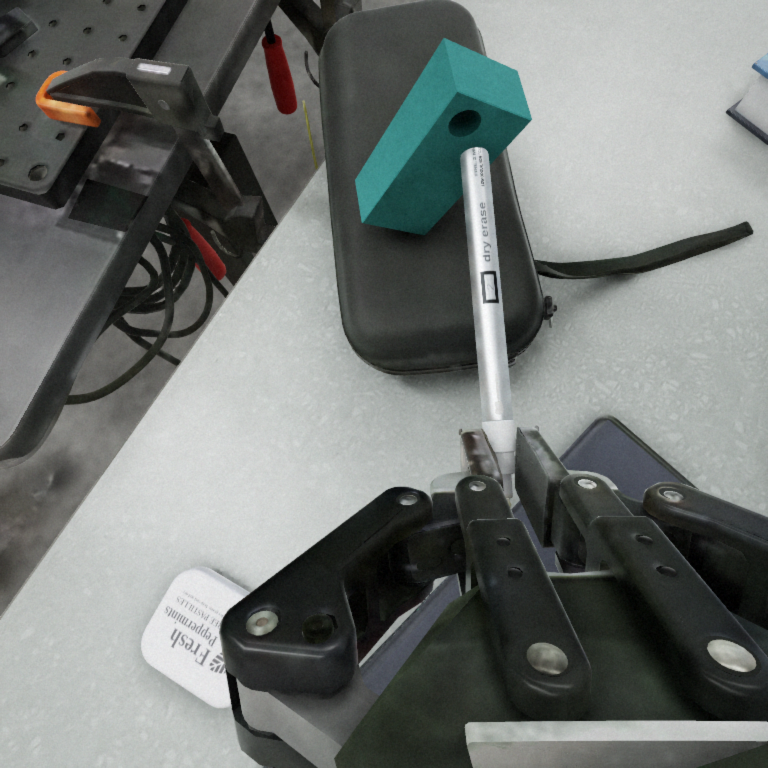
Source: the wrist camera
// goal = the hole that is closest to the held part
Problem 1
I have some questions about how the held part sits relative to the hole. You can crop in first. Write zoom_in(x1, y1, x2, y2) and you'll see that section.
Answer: zoom_in(400, 90, 560, 250)
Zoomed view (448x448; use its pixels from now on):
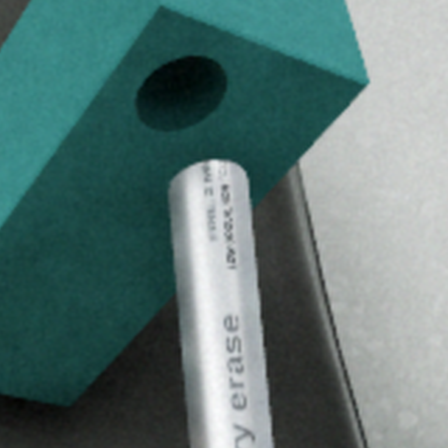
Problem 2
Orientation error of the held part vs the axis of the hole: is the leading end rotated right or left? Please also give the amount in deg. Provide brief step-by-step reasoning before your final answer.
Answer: Leading end at [207, 180]
30 mm back along its center line: [226, 396]
If it were straight, that would be at [255, 373]
The difference has a component of 34.0 px left
At about 8.18 px/mm, that's 34.0 / 8.18 = 4.2 mm
Its rear end leans asin(4.2 / 30) = 8° that way, so its leading end points right
So: 8° right
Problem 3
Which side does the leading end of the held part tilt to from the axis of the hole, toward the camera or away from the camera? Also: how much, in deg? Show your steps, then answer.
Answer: Leading end at [207, 180]
30 mm back along its center line: [226, 396]
If it were straight, that would be at [255, 373]
The difference has a component of 17.3 px away from the camera
At about 4.27 px/mm, that's 17.3 / 4.27 = 4.1 mm
Its rear end leans asin(4.1 / 30) = 8° that way, so its leading end points toward the camera
So: 8° toward
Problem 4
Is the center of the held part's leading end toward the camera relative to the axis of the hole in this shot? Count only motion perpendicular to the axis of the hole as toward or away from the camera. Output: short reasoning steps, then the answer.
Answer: Leading end at [207, 180], hole at [181, 94]
Gap along the axis ≈ 12.1 mm
Pushed straight in, it lands at [189, 107]
Its miss has a component of 15.0 px away from the camera
Scale that way ≈ 5.52 px/mm
Offset = 15.0 / 5.52 = 2.7 mm
So: No
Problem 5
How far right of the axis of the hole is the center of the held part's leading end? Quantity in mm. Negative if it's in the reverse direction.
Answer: +0.6
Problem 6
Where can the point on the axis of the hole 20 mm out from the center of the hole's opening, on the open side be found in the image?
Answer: [211, 217]
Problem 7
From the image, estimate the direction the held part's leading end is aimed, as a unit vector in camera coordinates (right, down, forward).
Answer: [-0.06, -0.99, 0.12]
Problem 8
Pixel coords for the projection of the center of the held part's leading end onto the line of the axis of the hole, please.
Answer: [199, 168]
